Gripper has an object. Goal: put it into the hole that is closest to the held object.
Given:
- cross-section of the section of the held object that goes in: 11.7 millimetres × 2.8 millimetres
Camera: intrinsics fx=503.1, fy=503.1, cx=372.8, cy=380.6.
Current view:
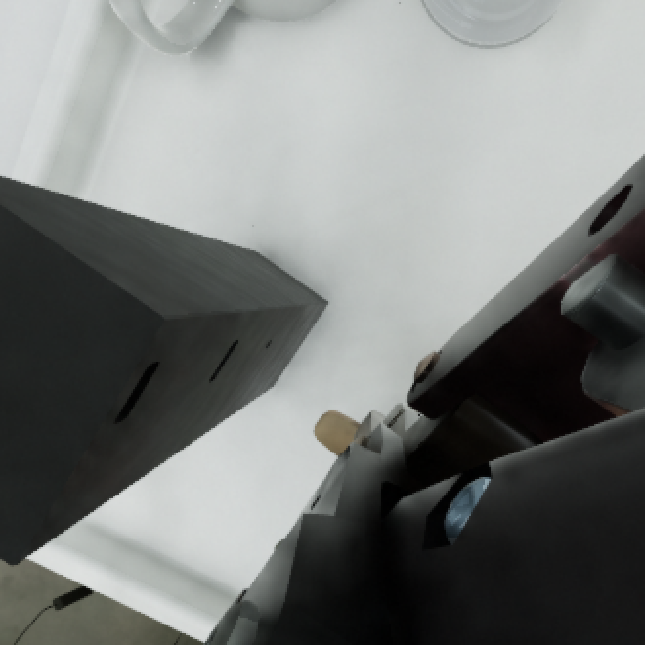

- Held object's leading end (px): (318, 419)
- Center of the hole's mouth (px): (223, 361)
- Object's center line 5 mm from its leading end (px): (334, 430)
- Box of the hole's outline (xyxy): [207, 339, 240, 383]
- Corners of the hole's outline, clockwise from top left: (234, 340), (240, 339), (213, 380), (207, 383)
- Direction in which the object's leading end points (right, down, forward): [-0.81, -0.58, -0.06]
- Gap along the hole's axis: 28 mm
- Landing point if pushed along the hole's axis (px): (226, 355)
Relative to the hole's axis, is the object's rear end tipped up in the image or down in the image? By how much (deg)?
1 degree down
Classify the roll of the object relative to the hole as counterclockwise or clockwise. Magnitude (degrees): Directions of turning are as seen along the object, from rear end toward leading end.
13 degrees counterclockwise
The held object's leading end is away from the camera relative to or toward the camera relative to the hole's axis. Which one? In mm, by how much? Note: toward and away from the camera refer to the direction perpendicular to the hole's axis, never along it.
Unclear from this view: somewhere between 8 mm toward and 2 mm away. I'd look again from closer, or from another side.
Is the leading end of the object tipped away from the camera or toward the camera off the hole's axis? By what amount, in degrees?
1 degree toward
